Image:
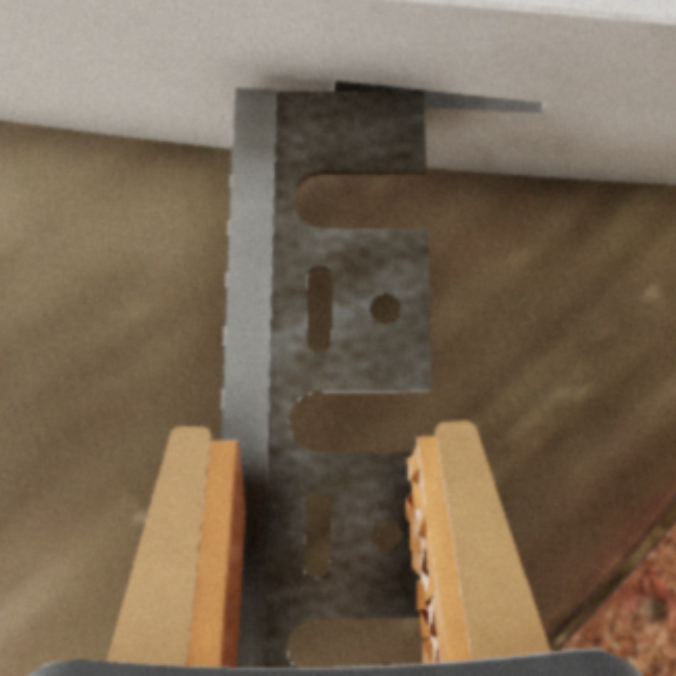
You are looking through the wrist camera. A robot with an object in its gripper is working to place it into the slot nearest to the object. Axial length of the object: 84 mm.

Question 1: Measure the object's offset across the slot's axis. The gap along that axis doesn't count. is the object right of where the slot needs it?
no

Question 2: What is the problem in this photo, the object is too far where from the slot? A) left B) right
A

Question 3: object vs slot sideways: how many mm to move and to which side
15 mm, right

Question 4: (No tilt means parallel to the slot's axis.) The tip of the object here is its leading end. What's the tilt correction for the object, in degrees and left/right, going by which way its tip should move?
5.3° right

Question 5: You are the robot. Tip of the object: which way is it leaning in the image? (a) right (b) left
b

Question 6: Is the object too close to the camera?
Yes.

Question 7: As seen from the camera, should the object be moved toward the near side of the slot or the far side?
far
